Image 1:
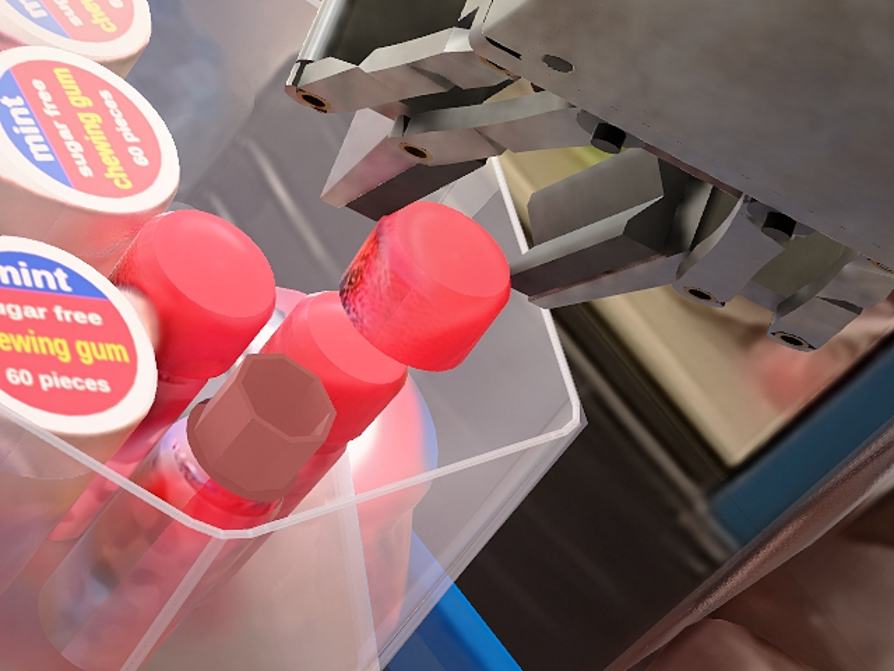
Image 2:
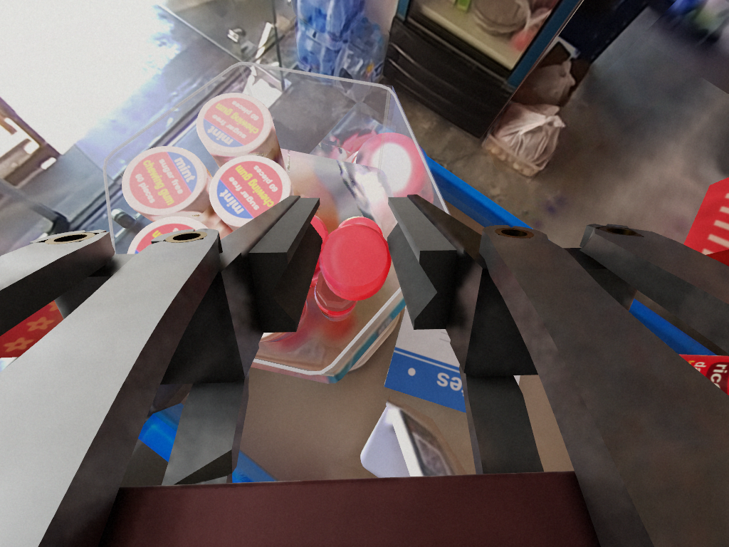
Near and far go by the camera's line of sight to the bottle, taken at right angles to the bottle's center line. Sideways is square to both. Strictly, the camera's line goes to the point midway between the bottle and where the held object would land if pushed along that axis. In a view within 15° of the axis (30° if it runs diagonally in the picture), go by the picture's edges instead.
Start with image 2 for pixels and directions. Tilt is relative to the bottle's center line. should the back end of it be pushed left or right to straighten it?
right
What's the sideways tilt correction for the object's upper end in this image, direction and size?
Right, 3.9°
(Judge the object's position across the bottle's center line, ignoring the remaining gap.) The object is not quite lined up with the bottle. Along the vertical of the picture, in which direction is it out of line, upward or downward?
Upward
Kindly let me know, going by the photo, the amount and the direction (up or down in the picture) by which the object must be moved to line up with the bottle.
Down, 0.7 mm
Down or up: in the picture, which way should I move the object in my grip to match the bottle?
down
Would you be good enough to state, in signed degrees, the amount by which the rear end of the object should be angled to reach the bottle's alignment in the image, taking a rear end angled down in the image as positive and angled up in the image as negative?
+2.4°
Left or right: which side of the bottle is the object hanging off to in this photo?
right
